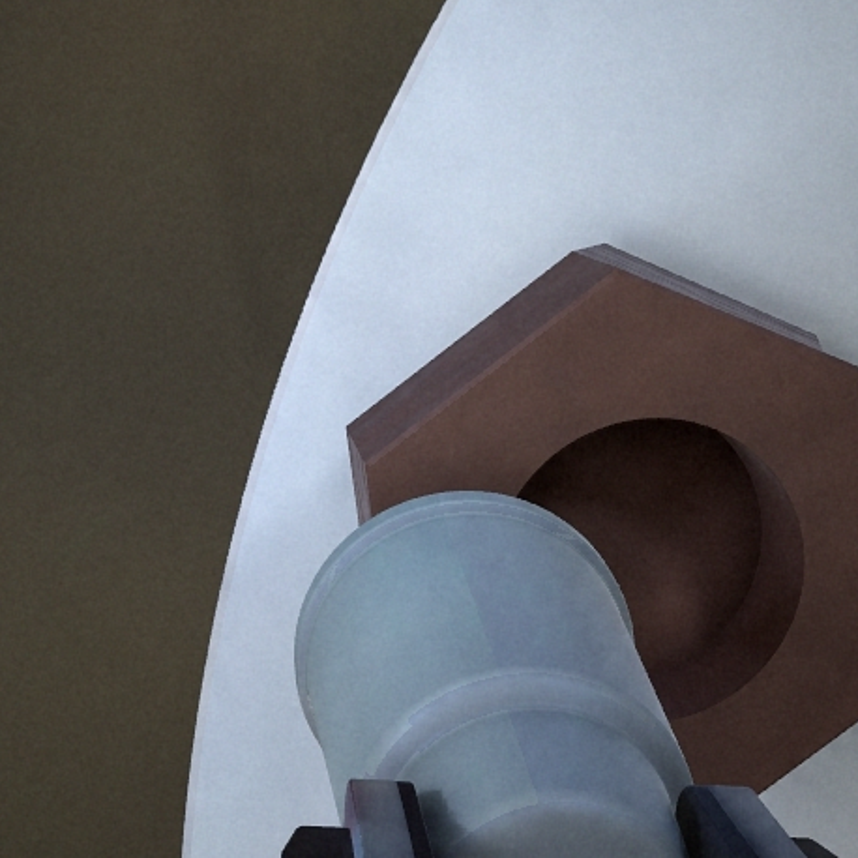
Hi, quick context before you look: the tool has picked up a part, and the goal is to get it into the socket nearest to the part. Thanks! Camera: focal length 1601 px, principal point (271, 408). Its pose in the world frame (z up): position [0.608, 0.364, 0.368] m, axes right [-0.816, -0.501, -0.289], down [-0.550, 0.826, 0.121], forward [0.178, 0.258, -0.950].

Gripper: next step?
Swing the part's rear end 2° right and 4° toward the top of the picture, pivoting on its leading end. Move the part 32.9 mm right and 3.6 mm toward the top of the picture. Then push it straight in.
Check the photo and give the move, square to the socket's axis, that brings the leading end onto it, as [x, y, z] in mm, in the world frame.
[-24.5, -19.4, -11.0]
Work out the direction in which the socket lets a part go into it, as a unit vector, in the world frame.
[0.32, 0.13, -0.94]
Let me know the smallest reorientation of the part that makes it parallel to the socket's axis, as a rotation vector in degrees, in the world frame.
[4, 0, 1]
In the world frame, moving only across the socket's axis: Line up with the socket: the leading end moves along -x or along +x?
-x
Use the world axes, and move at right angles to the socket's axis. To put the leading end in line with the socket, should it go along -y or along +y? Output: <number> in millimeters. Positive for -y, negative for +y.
19.4
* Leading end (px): (460, 648)
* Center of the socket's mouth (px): (648, 573)
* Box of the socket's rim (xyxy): [492, 418, 803, 723]
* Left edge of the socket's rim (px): (491, 576)
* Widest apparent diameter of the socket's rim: 319 px
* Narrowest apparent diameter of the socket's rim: 297 px
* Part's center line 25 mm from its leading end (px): (487, 727)
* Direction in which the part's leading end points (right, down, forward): [-0.02, -0.24, 0.97]
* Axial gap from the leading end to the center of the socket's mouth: 22.7 mm
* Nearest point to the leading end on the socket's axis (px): (695, 619)
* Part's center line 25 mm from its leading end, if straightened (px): (494, 715)
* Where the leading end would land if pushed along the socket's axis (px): (435, 599)
